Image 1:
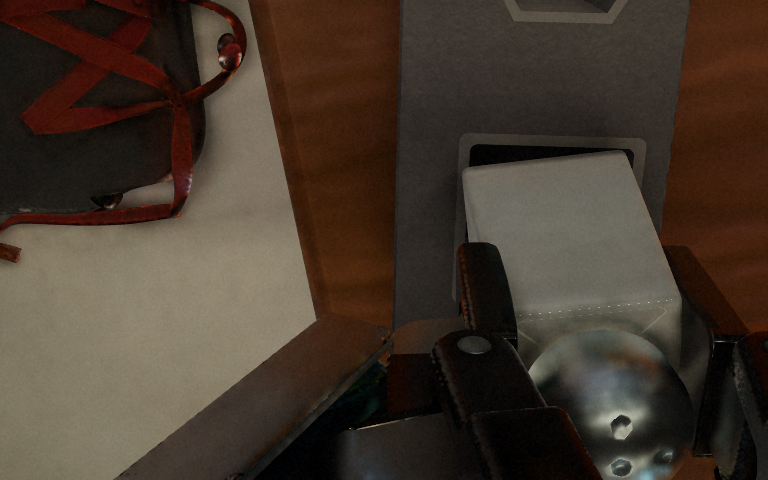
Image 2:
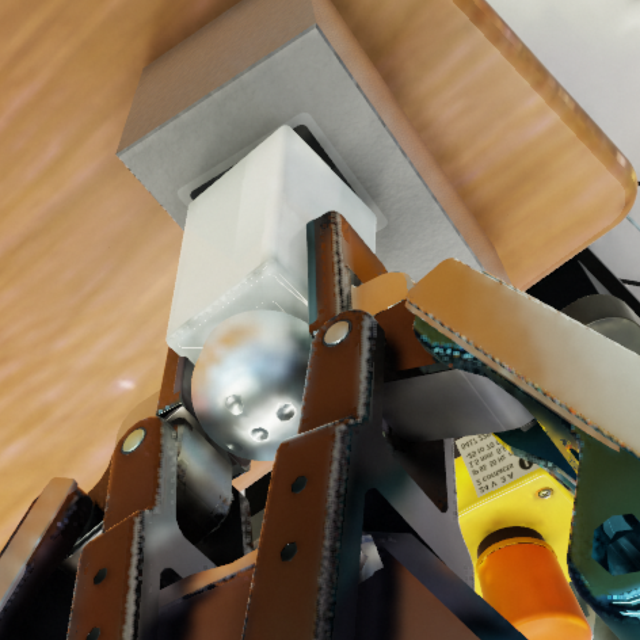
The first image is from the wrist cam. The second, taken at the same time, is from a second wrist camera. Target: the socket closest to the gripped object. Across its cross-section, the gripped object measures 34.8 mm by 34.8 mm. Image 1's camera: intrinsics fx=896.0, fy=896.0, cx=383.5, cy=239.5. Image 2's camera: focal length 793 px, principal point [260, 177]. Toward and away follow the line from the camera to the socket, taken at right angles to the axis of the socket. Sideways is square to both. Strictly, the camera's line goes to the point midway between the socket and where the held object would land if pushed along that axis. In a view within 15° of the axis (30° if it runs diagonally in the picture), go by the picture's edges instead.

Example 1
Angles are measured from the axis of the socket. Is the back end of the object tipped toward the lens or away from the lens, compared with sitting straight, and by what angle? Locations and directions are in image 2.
Toward the lens, 5°
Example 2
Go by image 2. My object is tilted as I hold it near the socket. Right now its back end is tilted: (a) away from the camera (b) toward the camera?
b
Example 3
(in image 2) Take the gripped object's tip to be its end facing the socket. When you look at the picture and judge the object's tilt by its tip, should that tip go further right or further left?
The tip should go further left.
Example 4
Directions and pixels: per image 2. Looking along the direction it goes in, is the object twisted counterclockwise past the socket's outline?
Yes.
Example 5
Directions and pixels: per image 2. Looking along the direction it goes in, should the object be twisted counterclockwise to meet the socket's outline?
No.
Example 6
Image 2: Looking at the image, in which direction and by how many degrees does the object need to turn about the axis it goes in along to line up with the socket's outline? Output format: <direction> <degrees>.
clockwise 9
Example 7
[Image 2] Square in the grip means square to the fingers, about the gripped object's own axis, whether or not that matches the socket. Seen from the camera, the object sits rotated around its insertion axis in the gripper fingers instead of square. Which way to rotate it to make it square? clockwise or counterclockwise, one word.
clockwise
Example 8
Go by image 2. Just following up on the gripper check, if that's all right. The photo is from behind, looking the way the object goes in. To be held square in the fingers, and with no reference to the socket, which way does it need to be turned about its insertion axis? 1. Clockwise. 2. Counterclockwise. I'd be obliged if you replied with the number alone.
1
